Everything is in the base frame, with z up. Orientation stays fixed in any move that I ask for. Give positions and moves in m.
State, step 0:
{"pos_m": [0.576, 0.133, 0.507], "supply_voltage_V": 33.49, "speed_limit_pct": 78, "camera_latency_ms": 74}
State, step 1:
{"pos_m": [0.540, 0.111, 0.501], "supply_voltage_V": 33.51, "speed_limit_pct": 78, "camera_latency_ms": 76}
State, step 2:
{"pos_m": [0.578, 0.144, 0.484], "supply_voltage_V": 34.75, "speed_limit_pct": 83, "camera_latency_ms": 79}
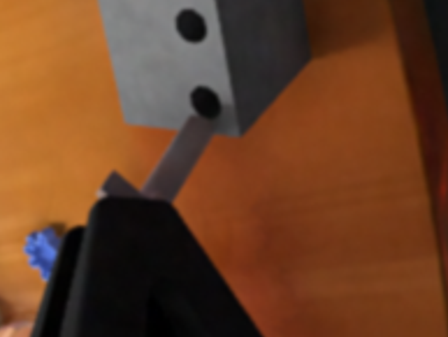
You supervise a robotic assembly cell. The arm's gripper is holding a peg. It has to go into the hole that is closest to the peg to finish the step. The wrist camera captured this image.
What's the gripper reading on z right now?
0.484 m

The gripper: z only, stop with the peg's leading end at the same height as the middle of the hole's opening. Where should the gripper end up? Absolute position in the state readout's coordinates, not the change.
[0.578, 0.144, 0.481]

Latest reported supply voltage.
34.75 V
